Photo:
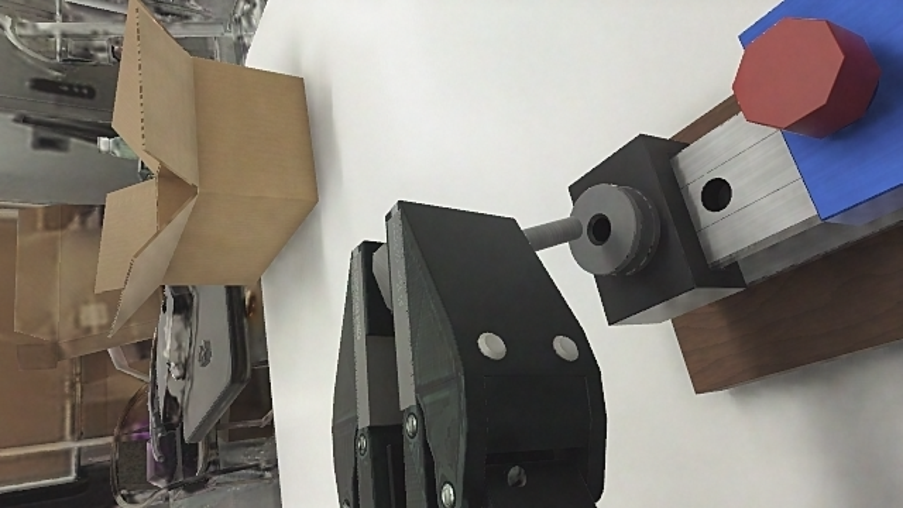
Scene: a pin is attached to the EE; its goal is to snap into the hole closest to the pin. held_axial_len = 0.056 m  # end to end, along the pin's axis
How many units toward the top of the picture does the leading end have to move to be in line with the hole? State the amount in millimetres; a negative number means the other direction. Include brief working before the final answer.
Leading end at [575, 227], hole at [598, 229]
Gap along the axis ≈ 8.6 mm
Pushed straight in, it lands at [599, 229]
Its miss has a component of 0.4 px toward the top of the picture
Scale that way ≈ 3.82 px/mm
Offset = 0.4 / 3.82 = 0.1 mm
So: -0.1

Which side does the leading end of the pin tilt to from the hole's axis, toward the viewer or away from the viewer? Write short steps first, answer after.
Leading end at [575, 227]
10 mm back along its center line: [548, 235]
If it were straight, that would be at [546, 225]
The difference has a component of 2.5 px toward the viewer
At about 2.75 px/mm, that's 2.5 / 2.75 = 0.9 mm
Its rear end leans asin(0.9 / 10) = 5° that way, so its leading end points away from the viewer
So: away

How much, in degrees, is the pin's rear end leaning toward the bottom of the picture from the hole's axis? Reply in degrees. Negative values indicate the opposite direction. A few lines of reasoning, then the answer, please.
Leading end at [575, 227]
10 mm back along its center line: [548, 235]
If it were straight, that would be at [546, 225]
The difference has a component of 9.7 px toward the bottom of the picture
At about 4.09 px/mm, that's 9.7 / 4.09 = 2.4 mm
Its rear end leans asin(2.4 / 10) = 14° that way, so its leading end points toward the top of the picture
So: 14
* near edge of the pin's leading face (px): [585, 227]
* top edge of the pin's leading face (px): [575, 215]
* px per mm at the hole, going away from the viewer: 2.8
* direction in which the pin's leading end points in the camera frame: [0.78, -0.21, 0.59]
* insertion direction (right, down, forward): [0.84, 0.03, 0.54]
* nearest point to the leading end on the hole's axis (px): [574, 227]
